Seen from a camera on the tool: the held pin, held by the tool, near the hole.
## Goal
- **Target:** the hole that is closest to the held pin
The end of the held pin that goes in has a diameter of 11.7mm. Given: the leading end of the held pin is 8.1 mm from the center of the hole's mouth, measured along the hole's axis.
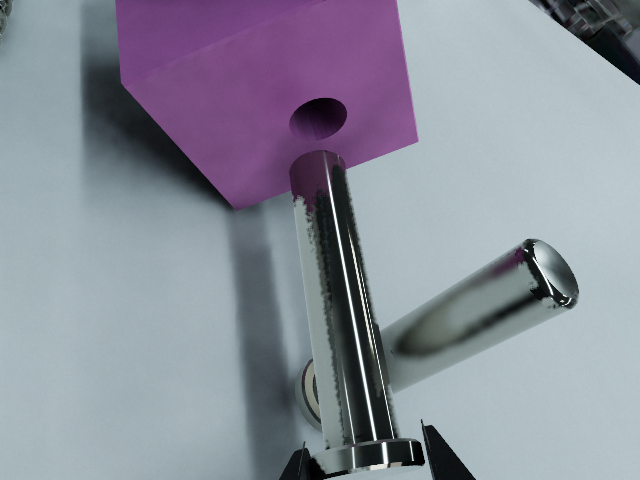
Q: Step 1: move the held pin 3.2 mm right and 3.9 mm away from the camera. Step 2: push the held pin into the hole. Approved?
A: Not yet. That move goes the wrong way. Swing the held pin's tail end 6° right and 3° away from the camera, pivoting on its leading end. Move the held pin 3.2 mm right and 3.9 mm towards the camera. Then slide it straight in.
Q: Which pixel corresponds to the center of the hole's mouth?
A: (318, 120)
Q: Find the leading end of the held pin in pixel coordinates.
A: (316, 166)
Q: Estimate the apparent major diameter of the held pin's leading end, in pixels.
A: 57 px
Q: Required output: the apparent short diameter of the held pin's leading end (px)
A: 36 px
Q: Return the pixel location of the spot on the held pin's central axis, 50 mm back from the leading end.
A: (358, 416)
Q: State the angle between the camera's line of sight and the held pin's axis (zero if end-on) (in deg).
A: 51°
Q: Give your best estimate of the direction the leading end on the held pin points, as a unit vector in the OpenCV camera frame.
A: [-0.13, -0.85, 0.51]
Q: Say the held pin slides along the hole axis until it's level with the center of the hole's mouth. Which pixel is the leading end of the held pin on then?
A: (307, 137)
